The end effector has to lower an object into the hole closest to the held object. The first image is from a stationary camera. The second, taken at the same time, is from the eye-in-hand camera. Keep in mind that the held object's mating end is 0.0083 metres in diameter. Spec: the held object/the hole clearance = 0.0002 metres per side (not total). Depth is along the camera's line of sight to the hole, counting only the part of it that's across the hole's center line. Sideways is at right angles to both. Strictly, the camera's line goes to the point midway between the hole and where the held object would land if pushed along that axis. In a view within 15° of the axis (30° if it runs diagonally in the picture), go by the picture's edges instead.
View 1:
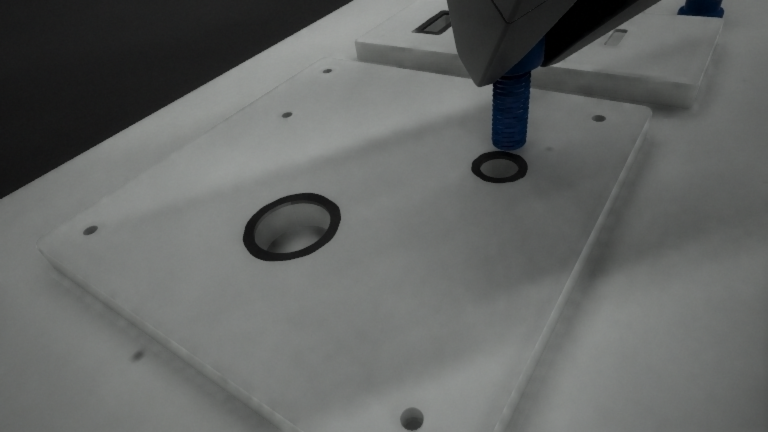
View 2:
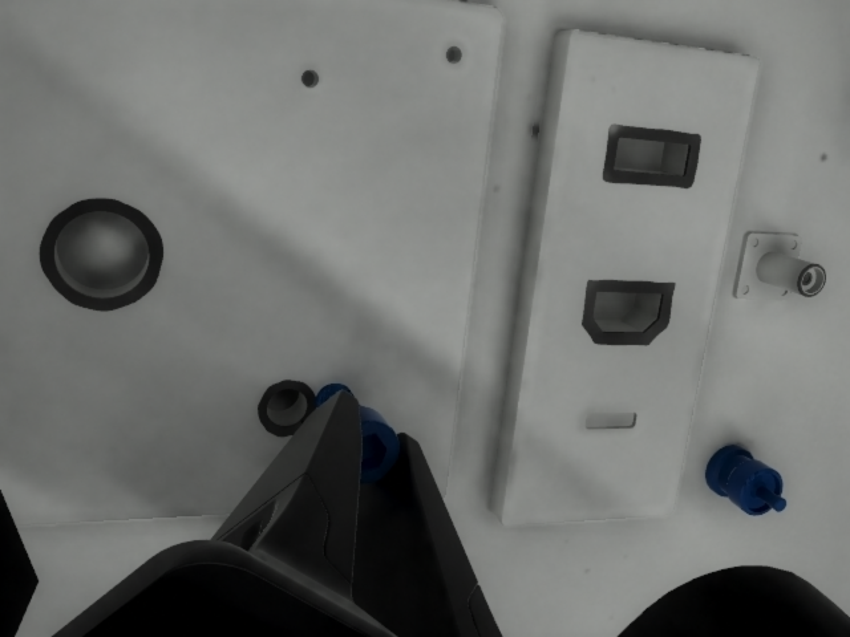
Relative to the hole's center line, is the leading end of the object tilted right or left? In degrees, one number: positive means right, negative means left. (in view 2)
-0.3
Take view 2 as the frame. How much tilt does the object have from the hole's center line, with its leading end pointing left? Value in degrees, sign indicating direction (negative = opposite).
+0.3
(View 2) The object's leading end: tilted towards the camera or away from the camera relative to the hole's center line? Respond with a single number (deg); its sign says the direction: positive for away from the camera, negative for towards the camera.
-0.2
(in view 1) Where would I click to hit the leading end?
(508, 141)
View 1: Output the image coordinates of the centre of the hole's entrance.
(499, 166)
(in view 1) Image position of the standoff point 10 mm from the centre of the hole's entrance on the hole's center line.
(500, 129)
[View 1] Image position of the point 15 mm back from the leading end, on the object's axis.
(511, 84)
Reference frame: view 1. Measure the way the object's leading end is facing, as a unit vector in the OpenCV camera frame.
[0.13, 0.75, 0.64]
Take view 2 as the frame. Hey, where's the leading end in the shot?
(333, 400)
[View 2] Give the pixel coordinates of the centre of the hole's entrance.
(287, 408)
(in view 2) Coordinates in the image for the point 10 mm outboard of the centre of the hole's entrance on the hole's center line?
(296, 425)
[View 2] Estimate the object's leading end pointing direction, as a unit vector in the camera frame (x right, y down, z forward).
[-0.32, -0.26, 0.91]
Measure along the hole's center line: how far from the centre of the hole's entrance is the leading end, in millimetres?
0.5 mm
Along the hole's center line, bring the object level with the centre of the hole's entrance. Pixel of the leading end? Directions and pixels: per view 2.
(333, 399)
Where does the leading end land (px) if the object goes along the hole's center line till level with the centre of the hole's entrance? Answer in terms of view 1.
(508, 143)
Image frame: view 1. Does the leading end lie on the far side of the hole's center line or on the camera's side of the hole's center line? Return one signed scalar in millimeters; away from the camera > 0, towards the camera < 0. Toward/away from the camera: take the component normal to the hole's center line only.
+9.9
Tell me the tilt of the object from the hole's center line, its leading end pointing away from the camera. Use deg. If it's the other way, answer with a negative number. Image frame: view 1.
-0.3
